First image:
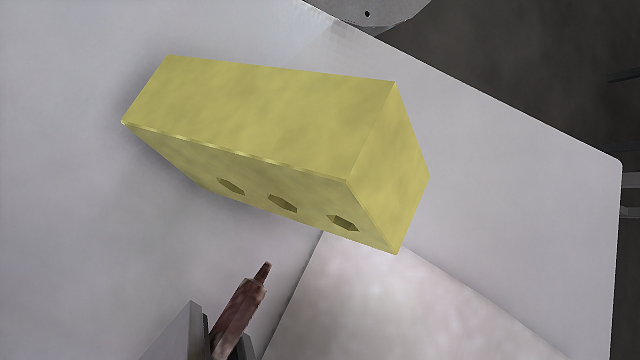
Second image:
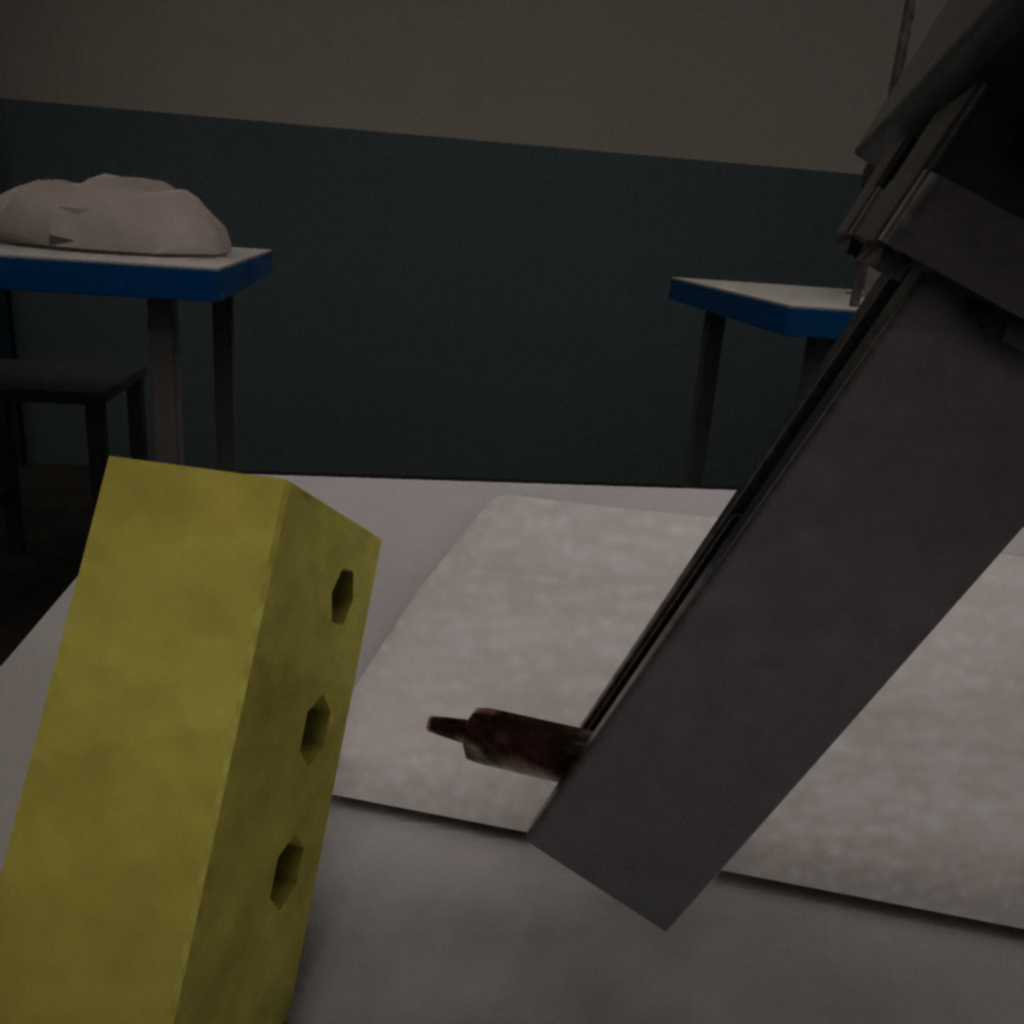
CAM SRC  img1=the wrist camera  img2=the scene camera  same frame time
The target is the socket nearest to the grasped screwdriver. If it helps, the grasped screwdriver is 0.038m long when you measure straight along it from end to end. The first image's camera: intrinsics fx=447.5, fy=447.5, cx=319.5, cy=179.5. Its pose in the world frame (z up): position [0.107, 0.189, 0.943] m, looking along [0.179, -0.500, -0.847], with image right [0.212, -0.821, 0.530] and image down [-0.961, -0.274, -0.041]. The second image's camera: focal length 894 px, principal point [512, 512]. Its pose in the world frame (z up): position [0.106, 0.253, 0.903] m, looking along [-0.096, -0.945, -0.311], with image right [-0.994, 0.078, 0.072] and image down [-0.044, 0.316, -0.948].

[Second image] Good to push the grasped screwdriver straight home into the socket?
Not yet. Tilt the grasped screwdriver's back end 2° up in the image and 4° farther from the camera, pivoting on its leading end. Move the grasped screwdriver 4 mm down in the image and 2 mm closer to the camera. Then push it straight in.
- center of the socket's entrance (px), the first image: [282, 203]
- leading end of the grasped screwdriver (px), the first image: [269, 262]
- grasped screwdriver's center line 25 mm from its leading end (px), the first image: [218, 345]
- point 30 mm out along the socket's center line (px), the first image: [231, 298]
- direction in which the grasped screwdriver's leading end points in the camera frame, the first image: [0.49, -0.80, 0.35]
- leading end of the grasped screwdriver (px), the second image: [429, 723]
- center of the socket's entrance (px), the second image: [315, 730]
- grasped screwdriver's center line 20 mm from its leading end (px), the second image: [553, 751]
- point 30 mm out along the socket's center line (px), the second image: [504, 765]
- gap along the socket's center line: 17 mm
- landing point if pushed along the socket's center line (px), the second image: [327, 704]
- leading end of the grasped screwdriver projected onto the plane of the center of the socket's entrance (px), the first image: [296, 210]
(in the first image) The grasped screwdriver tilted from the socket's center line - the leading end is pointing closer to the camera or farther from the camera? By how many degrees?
farther, 2°
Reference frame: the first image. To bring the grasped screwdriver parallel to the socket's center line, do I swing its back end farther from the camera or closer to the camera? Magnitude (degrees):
farther, 2°
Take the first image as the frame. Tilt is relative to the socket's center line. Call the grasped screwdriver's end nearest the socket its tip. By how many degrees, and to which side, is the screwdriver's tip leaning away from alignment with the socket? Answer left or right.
4 degrees, right
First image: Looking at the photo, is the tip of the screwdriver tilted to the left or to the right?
To the right.
